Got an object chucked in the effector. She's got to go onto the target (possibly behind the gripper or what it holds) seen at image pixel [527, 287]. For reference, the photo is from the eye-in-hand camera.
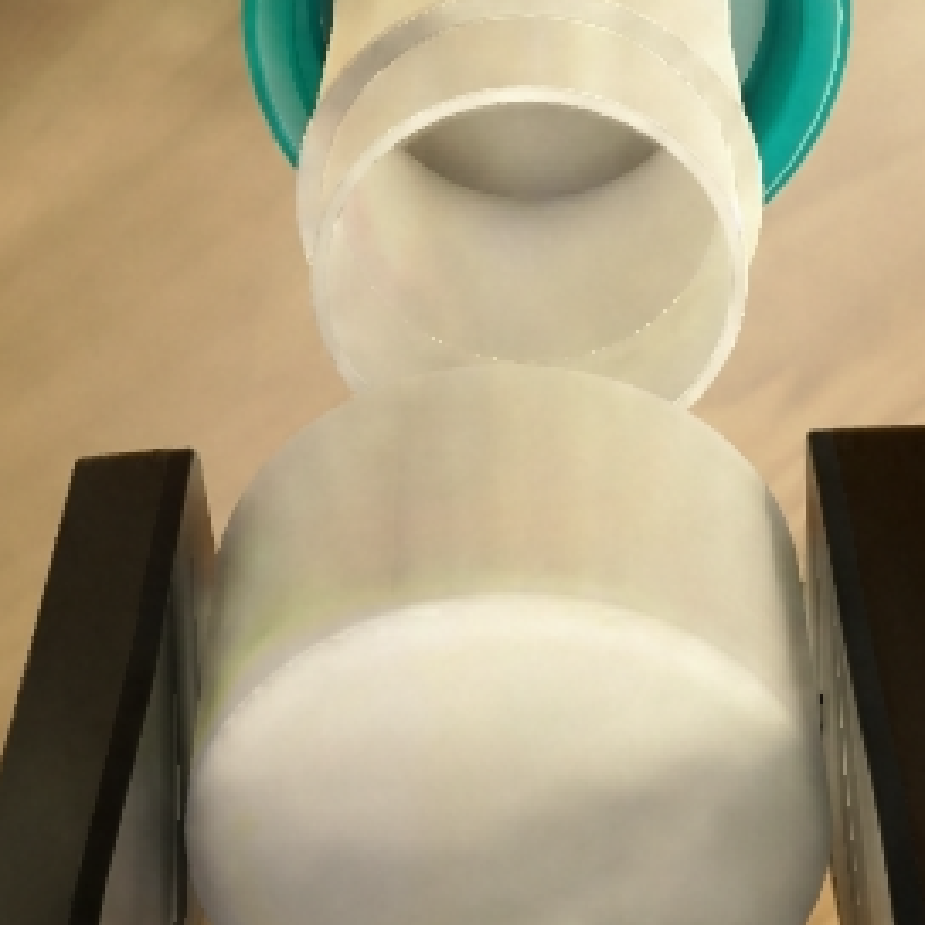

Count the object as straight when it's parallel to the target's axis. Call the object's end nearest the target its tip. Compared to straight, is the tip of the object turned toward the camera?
Yes

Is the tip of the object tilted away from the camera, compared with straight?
No

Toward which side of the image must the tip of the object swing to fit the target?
Right
